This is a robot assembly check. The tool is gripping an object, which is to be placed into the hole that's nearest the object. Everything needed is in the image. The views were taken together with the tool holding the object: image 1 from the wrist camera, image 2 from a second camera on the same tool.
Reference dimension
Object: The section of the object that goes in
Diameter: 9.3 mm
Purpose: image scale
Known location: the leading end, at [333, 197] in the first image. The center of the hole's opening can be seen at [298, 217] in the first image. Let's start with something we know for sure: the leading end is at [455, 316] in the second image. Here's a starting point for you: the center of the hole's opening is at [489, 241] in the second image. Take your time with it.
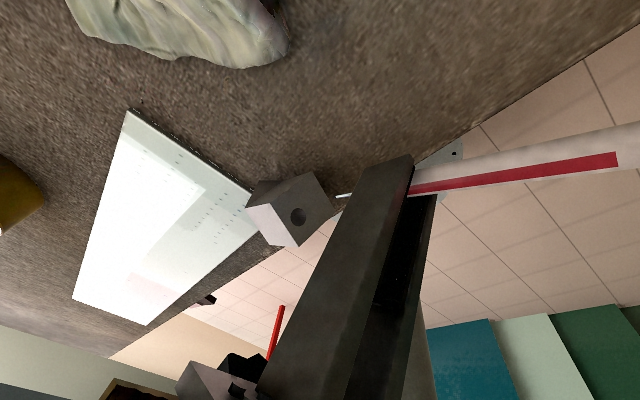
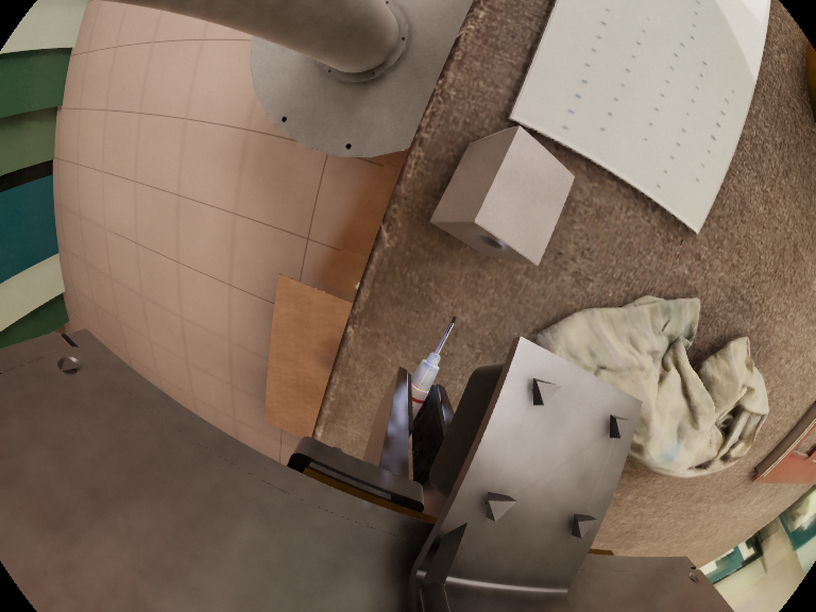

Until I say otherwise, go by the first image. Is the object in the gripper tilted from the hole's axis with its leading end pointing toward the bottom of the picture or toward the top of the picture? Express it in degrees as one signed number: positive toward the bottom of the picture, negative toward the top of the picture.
0

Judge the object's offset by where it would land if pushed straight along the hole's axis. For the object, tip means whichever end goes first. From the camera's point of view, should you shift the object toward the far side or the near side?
The near side

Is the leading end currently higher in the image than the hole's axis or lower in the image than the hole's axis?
higher

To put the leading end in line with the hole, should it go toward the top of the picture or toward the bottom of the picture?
down
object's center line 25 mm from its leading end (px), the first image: [365, 191]
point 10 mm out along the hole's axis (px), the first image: [306, 216]
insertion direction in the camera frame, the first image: [-0.59, 0.10, 0.80]
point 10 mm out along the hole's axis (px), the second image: [478, 262]
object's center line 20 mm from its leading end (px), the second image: [435, 356]
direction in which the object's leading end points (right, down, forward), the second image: [0.45, -0.89, -0.06]
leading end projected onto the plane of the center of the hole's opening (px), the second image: [489, 247]
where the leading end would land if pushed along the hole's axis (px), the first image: [301, 203]
